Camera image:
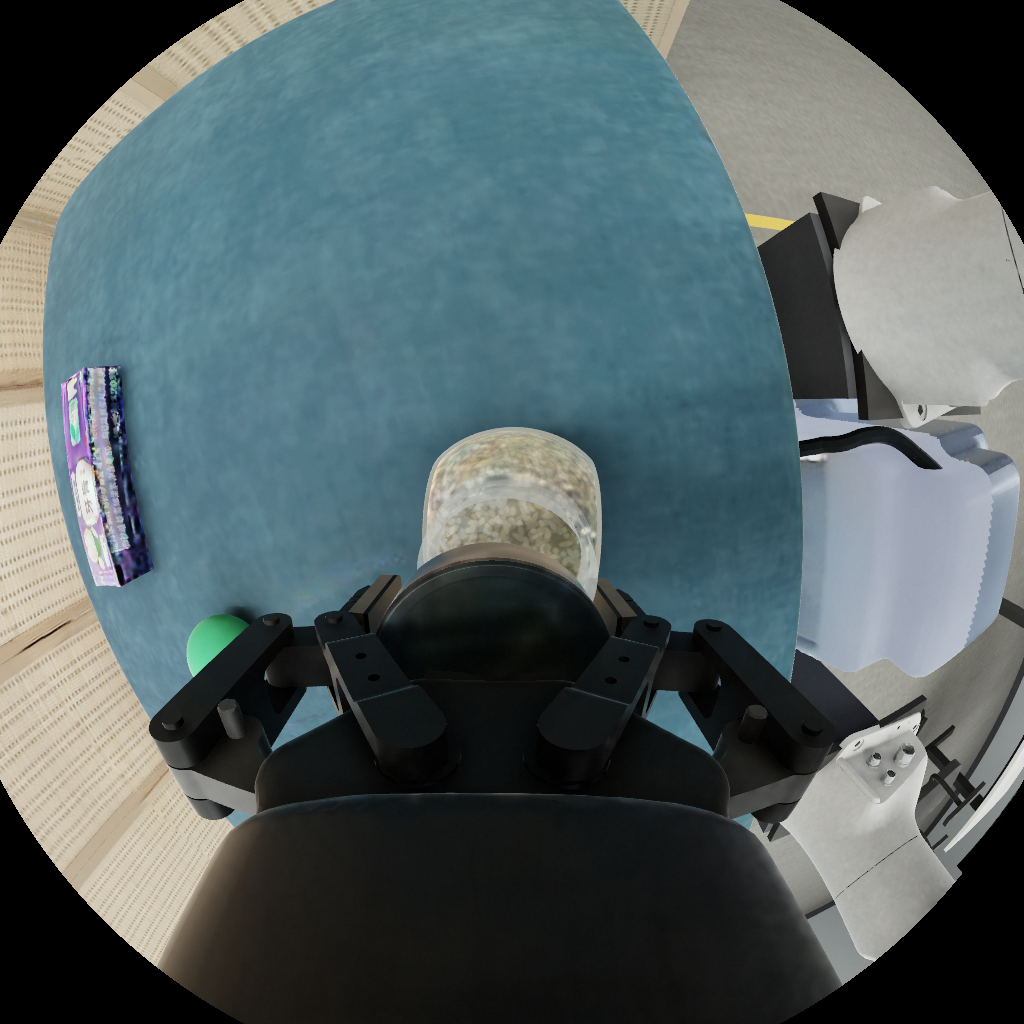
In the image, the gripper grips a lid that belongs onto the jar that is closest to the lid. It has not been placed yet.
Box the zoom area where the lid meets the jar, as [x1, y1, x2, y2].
[350, 400, 740, 790]
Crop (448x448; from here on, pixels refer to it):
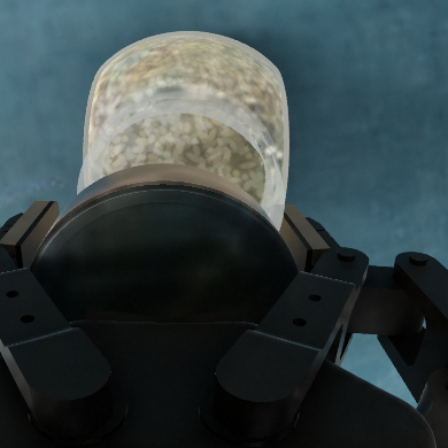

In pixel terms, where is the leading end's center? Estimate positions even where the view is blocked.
(163, 282)

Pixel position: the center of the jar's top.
(179, 206)

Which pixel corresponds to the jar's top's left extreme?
(76, 189)

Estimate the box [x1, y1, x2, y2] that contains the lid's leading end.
[42, 163, 284, 378]

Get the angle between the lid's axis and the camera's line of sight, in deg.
26.3°

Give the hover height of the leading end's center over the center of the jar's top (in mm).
17.0 mm

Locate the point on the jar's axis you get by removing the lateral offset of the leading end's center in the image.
(175, 232)

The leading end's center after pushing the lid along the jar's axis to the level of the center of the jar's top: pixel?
(168, 252)

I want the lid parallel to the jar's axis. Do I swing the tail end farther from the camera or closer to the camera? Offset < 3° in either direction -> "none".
Farther

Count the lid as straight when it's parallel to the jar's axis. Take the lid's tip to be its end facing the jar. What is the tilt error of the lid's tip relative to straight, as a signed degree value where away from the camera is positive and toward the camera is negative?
+7.1°

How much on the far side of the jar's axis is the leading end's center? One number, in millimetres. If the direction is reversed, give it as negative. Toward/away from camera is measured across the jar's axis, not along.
15.6

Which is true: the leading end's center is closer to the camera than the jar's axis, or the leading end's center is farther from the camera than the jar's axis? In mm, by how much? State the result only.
Farther, 15.6 mm

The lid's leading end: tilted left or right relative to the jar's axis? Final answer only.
Left
